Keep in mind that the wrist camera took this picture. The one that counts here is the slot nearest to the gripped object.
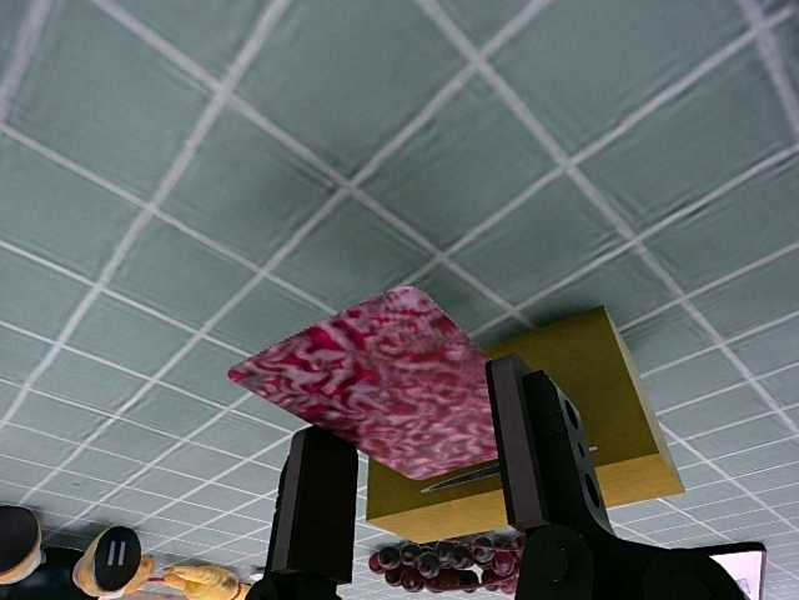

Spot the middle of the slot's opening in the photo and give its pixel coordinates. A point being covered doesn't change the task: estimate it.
(501, 468)
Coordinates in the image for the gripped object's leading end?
(488, 461)
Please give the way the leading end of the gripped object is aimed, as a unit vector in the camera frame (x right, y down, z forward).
[0.58, 0.54, 0.61]
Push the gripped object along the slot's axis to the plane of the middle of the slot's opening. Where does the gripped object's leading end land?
(500, 470)
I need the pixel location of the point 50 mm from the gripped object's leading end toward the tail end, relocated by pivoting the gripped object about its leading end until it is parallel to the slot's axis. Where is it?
(401, 398)
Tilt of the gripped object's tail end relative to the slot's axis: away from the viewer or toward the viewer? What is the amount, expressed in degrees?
0°
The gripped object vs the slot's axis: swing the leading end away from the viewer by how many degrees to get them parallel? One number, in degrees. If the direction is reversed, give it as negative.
0
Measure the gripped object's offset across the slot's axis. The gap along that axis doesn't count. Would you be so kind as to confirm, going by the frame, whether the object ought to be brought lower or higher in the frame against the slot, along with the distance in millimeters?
Higher, 0.7 mm
